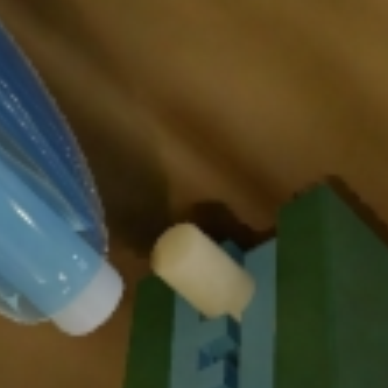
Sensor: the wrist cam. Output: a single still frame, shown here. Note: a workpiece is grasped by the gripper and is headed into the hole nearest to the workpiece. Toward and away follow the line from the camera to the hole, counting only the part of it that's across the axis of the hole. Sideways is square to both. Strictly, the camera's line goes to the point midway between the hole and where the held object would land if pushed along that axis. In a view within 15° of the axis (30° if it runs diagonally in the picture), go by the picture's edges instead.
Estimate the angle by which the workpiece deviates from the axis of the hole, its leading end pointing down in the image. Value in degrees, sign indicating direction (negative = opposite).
2

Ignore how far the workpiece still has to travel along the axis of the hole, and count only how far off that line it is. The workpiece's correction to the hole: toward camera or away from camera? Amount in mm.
Toward camera, 8 mm.

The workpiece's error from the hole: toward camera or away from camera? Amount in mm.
Away from camera, 8 mm.

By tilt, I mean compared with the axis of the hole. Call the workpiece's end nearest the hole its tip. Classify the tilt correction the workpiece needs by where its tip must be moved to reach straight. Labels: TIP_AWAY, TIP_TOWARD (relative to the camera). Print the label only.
TIP_AWAY

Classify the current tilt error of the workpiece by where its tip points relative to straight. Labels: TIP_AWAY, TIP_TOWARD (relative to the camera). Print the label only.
TIP_TOWARD
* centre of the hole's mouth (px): [93, 304]
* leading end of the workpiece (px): [171, 246]
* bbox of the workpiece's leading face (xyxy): [147, 220, 196, 272]
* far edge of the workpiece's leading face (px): [158, 234]
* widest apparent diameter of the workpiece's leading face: 61 px
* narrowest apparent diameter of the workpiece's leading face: 36 px
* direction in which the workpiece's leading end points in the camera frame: [-0.64, -0.52, -0.57]
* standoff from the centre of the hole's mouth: 6 mm
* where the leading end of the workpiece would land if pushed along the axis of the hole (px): [108, 186]
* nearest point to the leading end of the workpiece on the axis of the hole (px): [160, 365]
